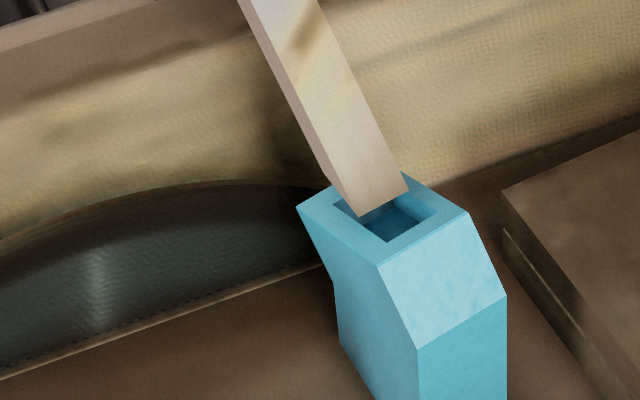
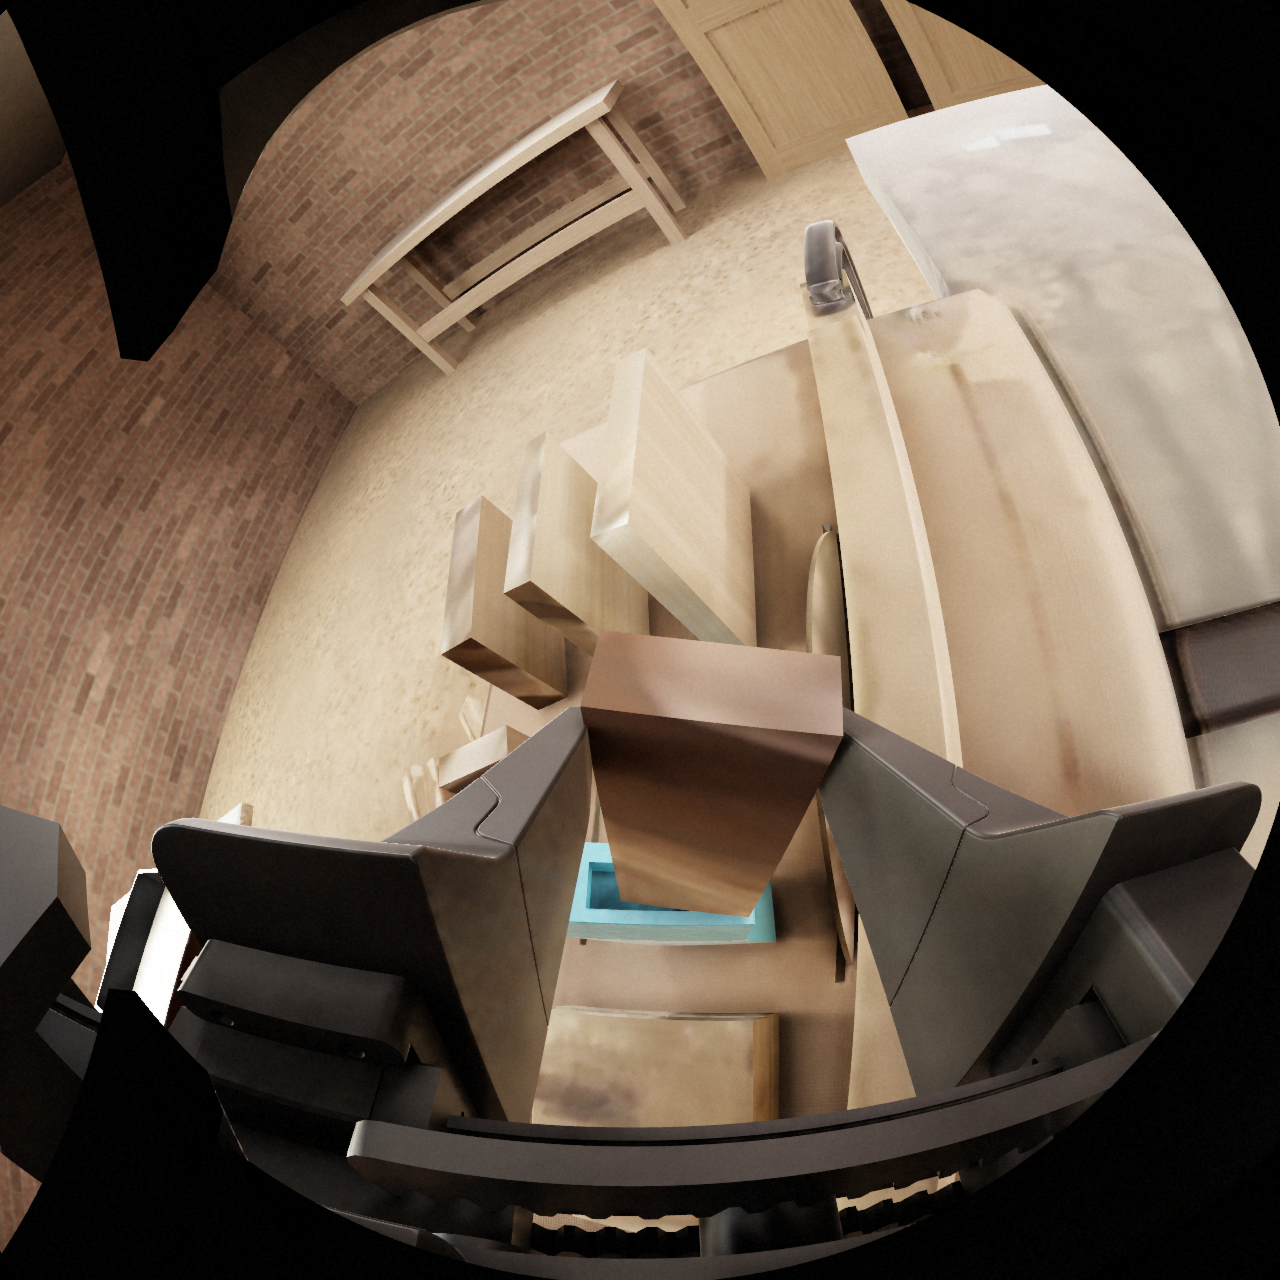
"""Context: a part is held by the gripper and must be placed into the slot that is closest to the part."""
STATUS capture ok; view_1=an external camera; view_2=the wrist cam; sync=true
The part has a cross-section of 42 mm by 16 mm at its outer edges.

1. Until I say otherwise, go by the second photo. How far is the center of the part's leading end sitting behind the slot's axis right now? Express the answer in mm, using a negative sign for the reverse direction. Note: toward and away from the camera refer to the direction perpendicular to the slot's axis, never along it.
-1

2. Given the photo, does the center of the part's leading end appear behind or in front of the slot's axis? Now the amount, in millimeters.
in front, 1 mm

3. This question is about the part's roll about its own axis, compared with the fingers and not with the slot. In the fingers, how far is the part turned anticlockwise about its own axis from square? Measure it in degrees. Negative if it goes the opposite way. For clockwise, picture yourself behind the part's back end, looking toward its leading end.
-10

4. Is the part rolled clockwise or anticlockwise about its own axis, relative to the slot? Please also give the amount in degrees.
clockwise, 7 degrees

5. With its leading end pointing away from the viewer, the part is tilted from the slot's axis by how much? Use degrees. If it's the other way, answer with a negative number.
-1

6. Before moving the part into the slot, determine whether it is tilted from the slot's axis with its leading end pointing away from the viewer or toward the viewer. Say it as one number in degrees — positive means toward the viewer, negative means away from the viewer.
1
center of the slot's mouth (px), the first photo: (383, 208)
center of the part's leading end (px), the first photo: (364, 181)
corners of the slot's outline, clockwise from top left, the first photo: (332, 204), (381, 175), (438, 211), (386, 243)
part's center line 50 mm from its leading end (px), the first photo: (291, 31)
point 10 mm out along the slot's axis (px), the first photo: (369, 178)
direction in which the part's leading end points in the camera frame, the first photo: [0.42, 0.83, 0.38]
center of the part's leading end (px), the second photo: (688, 887)
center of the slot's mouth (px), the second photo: (650, 887)
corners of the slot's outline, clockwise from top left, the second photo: (589, 861), (713, 864), (714, 911), (585, 908)
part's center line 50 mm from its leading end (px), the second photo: (696, 833)
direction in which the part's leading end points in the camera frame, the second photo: [0.03, 0.63, 0.77]
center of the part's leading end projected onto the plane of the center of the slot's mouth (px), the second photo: (687, 891)
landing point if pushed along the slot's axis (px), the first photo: (371, 195)

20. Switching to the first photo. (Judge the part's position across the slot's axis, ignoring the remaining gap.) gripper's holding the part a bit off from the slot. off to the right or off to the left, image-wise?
to the left

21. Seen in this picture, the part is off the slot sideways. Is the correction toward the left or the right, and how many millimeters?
Toward the right, 2 mm
